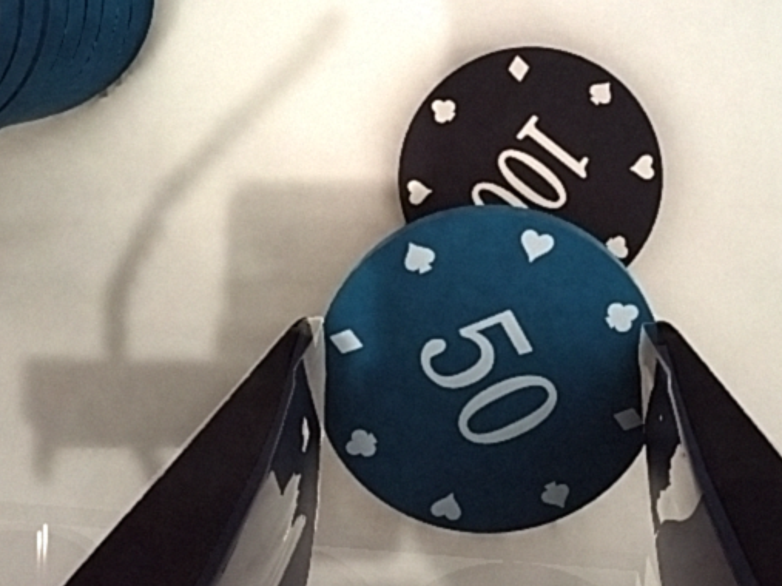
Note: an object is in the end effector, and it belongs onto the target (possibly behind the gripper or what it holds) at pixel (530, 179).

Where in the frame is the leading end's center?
x=490, y=365
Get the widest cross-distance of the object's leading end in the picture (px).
337 px
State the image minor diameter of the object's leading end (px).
308 px
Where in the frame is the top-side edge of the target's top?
x=531, y=45
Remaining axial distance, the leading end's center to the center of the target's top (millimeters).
Hard to tell from nearly end-on: probably 19 to 30 mm. A look from the side would settle it.
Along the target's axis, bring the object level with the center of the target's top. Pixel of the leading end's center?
x=494, y=302
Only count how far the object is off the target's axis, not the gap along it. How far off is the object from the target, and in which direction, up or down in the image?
18.1 mm down
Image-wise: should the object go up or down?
Up
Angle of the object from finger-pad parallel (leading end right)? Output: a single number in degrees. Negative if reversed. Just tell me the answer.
0
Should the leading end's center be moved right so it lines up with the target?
Yes
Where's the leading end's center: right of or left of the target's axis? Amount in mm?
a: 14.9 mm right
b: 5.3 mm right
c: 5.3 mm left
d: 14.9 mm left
c
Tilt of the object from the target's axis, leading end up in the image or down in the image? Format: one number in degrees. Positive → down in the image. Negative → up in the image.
-6
